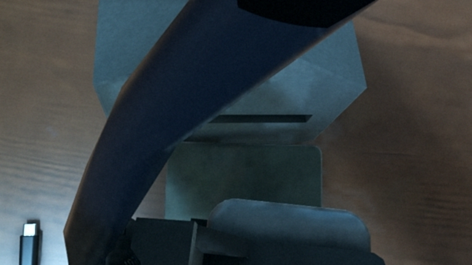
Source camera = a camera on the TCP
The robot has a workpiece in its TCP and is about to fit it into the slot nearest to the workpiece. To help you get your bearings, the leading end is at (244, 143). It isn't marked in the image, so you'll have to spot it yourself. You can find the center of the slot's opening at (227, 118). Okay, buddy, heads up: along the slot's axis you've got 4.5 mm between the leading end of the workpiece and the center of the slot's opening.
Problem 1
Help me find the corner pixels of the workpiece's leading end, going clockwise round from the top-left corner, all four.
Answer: (170, 140), (319, 144), (316, 146), (173, 143)
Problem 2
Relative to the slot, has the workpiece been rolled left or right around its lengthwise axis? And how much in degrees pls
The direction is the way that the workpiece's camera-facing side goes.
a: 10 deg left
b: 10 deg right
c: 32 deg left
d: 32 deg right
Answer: a
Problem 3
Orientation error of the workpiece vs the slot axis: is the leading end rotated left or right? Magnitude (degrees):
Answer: Right, 6 deg
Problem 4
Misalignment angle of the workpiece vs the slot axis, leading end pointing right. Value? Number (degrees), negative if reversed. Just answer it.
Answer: 6
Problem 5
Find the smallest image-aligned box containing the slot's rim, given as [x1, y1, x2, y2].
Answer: [138, 114, 313, 123]
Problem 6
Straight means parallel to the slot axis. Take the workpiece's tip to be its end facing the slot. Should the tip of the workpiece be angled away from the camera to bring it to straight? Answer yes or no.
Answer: yes
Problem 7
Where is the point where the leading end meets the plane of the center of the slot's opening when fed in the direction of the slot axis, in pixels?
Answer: (244, 135)
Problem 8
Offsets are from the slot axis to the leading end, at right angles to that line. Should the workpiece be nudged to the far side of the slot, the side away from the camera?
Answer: No
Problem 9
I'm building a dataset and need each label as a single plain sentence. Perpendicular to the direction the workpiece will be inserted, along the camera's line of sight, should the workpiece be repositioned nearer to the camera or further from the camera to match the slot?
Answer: It should be repositioned nearer to the camera.
